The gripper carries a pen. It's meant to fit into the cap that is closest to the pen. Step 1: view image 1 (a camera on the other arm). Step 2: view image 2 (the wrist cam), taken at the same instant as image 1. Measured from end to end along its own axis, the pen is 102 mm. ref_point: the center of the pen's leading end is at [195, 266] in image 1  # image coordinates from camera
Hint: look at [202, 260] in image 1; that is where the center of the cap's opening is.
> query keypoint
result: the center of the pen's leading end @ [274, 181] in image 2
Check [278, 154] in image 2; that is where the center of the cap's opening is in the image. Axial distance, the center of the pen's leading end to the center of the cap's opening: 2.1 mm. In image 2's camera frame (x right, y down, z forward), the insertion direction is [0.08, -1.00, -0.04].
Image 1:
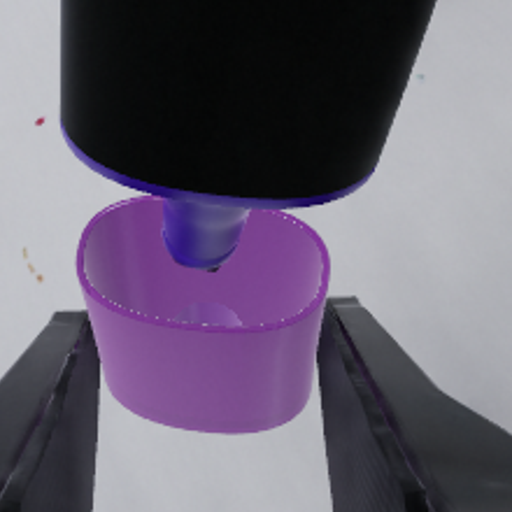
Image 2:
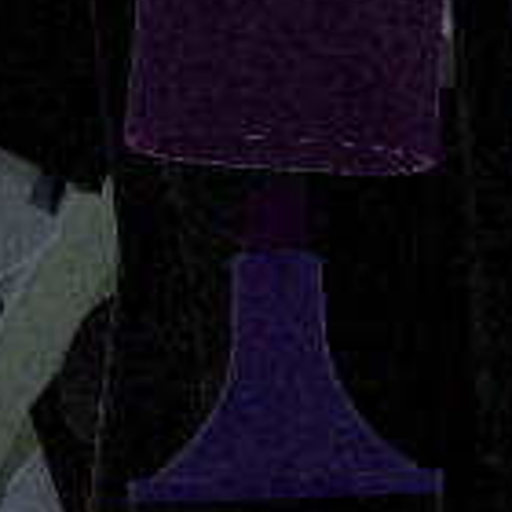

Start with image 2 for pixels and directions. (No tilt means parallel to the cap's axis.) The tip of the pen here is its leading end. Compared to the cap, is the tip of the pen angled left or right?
Left.
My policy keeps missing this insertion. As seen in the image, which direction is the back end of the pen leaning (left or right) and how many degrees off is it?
Right, 6.9 degrees
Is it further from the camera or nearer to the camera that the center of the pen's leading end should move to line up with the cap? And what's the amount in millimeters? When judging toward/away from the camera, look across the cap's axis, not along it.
nearer, 1.9 mm
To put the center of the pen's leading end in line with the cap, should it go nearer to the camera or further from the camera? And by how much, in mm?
nearer, 1.9 mm
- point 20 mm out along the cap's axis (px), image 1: [196, 153]
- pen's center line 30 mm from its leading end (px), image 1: [228, 93]
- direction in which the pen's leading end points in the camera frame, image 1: [-0.09, 0.60, 0.79]
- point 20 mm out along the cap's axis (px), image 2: [260, 384]
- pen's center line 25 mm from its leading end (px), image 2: [285, 465]
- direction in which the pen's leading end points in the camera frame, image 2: [-0.04, -1.00, -0.02]
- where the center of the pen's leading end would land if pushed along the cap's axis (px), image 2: [276, 158]
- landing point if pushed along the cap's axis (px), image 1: [196, 275]
